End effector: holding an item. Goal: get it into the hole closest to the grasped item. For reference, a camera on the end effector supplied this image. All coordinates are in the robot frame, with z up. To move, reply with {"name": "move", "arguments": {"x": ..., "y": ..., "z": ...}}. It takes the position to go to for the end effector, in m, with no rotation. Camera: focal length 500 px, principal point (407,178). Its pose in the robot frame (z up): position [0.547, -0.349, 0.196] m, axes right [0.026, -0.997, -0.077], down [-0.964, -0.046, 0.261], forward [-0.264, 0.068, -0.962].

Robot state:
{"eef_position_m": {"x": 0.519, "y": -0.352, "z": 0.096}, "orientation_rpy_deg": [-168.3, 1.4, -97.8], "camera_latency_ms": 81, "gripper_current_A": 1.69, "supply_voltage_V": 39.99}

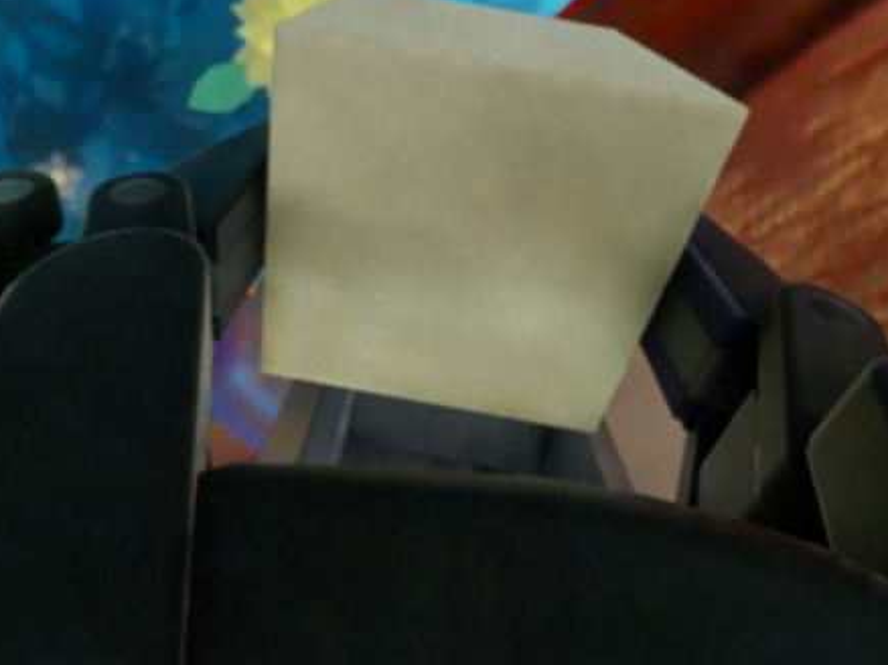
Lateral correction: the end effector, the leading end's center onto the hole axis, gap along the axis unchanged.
{"name": "move", "arguments": {"x": 0.517, "y": -0.367, "z": 0.101}}
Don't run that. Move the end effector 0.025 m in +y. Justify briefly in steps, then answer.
Now at {"x": 0.519, "y": -0.352, "z": 0.096}
Move by {"x": 0.000, "y": 0.025, "z": 0.000}
x: 0.519 + 0.000 = 0.519
y: -0.352 + 0.025 = -0.327
z: 0.096 + 0.000 = 0.096
Answer: {"name": "move", "arguments": {"x": 0.519, "y": -0.327, "z": 0.096}}
